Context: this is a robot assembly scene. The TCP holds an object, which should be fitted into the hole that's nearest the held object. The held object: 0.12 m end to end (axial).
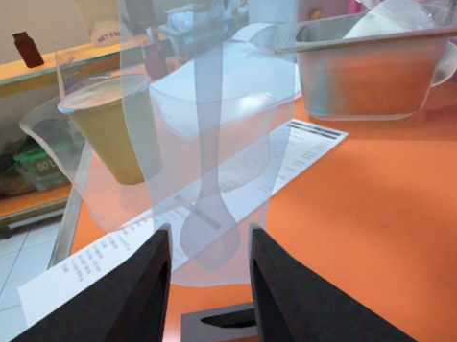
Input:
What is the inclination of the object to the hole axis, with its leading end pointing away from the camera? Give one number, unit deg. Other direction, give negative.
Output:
0

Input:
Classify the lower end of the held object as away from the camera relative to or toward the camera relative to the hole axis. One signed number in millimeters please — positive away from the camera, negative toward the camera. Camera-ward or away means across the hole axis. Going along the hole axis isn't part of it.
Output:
4.6

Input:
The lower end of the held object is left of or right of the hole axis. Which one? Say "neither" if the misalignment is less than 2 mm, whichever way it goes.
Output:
Left

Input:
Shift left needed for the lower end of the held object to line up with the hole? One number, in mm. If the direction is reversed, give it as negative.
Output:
-13.6

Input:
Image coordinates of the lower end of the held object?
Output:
x=210, y=282

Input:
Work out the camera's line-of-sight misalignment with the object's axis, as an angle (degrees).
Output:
36

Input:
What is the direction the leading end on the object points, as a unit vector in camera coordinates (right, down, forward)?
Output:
[0.00, 0.83, 0.56]

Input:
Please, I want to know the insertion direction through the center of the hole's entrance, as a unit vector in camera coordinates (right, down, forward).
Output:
[0.18, 0.79, 0.58]

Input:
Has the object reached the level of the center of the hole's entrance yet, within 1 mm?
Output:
No

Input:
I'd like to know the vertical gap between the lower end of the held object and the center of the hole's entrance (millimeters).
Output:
30.1

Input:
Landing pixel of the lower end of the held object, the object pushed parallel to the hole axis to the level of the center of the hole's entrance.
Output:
x=221, y=316
